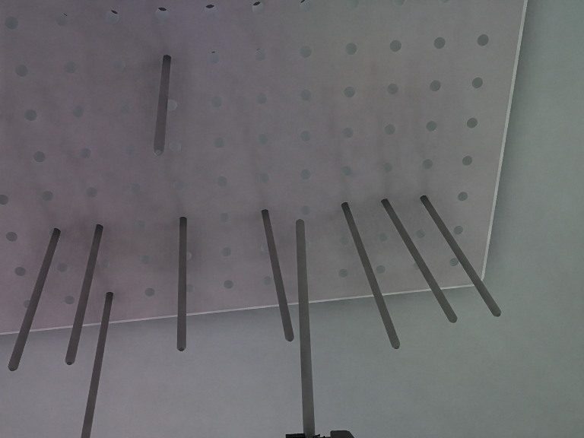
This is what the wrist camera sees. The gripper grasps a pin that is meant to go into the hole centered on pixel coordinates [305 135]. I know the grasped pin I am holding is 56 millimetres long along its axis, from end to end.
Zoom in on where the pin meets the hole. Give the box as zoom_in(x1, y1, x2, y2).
zoom_in(120, 20, 440, 340)
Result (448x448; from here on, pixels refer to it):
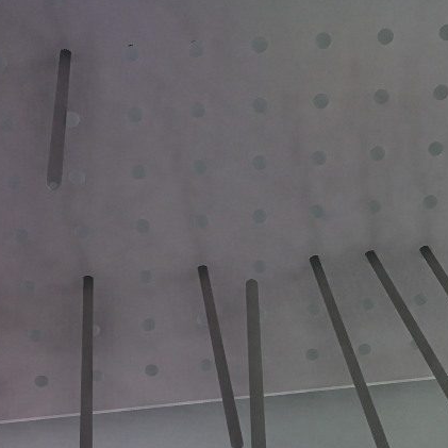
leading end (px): (251, 281)
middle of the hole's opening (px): (259, 162)
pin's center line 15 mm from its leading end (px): (255, 362)
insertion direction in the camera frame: [-0.13, -0.49, 0.86]
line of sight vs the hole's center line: 24°
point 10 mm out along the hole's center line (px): (269, 187)
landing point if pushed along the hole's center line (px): (223, 183)
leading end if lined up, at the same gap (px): (295, 256)
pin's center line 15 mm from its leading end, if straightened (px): (268, 341)

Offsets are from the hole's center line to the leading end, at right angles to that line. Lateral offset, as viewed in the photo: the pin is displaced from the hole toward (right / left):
Left

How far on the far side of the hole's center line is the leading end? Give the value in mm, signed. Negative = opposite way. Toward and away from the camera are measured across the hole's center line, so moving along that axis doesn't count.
1

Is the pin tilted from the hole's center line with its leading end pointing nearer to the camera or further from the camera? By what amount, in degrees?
11° nearer

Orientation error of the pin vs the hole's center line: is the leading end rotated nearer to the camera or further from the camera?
nearer

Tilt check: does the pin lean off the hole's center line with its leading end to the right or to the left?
right

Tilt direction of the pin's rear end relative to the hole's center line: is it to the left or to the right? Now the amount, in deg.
10° left
